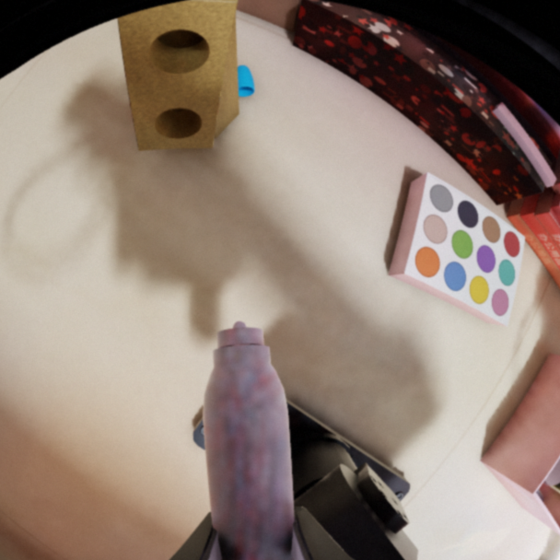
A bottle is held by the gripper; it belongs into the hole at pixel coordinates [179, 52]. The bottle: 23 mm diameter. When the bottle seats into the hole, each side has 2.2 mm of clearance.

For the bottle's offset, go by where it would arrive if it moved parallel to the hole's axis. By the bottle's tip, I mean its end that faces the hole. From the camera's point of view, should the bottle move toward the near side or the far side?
Toward the far side.
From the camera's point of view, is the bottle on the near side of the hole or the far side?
The near side.
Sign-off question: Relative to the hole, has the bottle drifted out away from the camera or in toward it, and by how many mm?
In toward the camera, 4.0 mm
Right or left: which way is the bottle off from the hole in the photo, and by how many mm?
Right, 18.3 mm
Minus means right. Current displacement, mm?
-18.3 mm
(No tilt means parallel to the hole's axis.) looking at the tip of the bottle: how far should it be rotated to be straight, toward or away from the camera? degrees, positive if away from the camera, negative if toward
-5°
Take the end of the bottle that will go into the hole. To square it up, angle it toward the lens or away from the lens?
Toward the lens
